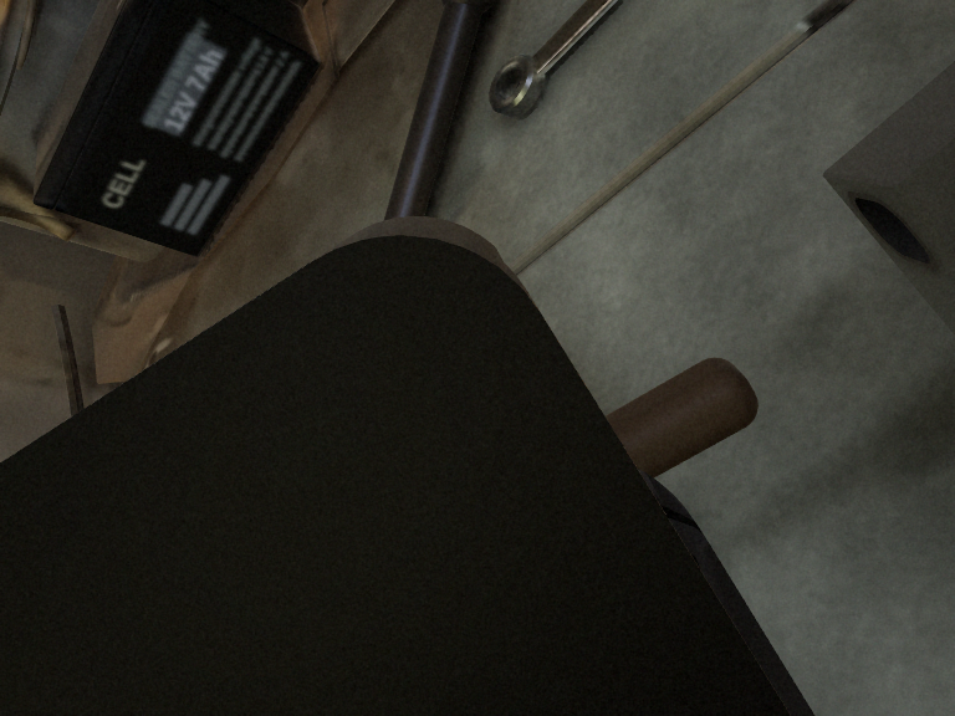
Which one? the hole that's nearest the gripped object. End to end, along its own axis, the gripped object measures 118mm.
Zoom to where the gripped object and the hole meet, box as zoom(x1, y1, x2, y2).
zoom(465, 60, 955, 550)
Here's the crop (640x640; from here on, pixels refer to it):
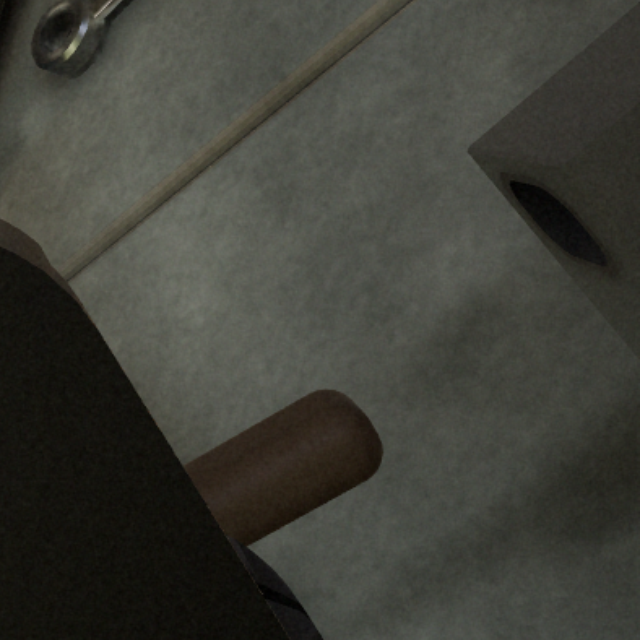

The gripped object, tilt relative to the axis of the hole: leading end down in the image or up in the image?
down

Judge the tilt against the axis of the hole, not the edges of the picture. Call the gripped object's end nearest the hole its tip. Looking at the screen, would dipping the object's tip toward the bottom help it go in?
No

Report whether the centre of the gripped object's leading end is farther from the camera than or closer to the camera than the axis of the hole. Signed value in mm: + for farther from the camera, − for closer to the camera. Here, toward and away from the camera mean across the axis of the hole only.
-2

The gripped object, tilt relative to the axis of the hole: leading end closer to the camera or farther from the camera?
farther

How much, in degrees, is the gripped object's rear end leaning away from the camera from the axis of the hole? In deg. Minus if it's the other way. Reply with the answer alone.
-5

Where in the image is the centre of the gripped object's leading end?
(366, 419)

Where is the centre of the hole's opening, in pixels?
(556, 222)

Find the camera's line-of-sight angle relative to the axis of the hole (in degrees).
78°

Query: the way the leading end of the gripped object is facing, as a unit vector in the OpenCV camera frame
[0.84, -0.51, -0.17]

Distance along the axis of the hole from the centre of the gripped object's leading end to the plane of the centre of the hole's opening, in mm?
30 mm

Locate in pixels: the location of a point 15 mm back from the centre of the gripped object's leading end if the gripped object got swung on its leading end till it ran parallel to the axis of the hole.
(267, 499)

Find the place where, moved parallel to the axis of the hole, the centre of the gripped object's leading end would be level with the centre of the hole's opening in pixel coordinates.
(583, 245)
